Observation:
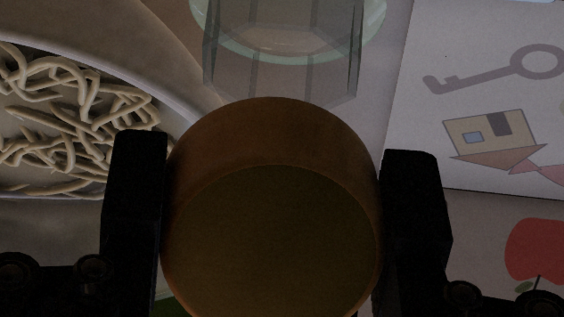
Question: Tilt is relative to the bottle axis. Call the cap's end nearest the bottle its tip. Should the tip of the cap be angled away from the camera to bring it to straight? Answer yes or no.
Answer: no
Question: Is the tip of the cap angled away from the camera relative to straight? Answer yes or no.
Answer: yes
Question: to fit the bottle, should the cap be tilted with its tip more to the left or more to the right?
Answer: right
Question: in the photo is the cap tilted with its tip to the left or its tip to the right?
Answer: left
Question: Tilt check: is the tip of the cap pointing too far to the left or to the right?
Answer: left
